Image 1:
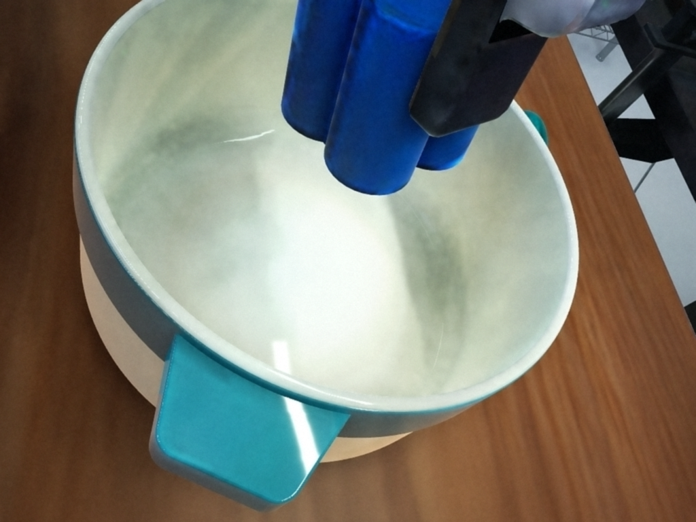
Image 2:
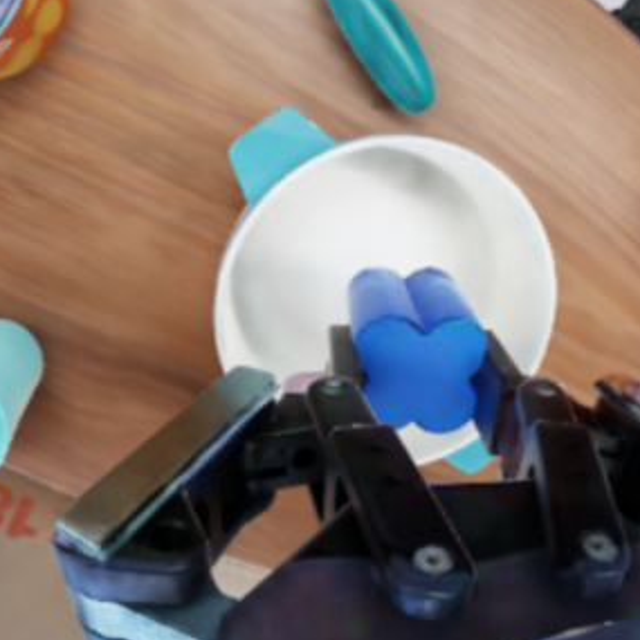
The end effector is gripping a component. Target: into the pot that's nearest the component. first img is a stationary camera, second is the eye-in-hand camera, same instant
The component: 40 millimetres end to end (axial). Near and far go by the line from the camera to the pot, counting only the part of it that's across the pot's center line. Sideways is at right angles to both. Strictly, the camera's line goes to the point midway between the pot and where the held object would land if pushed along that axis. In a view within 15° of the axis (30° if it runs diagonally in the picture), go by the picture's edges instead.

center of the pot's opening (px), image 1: (359, 150)
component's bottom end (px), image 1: (374, 126)
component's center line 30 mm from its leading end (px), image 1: (412, 11)
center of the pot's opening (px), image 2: (399, 319)
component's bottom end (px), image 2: (400, 318)
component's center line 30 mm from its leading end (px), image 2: (413, 361)
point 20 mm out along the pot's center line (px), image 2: (416, 340)
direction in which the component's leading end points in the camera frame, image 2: [0.03, -0.43, 0.90]
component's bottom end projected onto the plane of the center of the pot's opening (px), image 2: (395, 313)
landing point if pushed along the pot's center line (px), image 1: (364, 143)
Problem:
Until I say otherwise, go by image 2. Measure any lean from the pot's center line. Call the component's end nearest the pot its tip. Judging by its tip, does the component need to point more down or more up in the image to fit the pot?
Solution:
down
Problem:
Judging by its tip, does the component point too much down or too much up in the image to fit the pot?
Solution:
up
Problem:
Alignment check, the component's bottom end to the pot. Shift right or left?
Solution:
right
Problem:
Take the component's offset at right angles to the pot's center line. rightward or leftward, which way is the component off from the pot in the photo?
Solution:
leftward
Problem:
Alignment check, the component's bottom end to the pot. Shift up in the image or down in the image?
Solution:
down
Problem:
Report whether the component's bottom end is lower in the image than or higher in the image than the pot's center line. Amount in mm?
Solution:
higher, 2.5 mm
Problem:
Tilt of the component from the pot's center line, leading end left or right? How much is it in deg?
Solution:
right, 8°
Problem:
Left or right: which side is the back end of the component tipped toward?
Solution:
Left
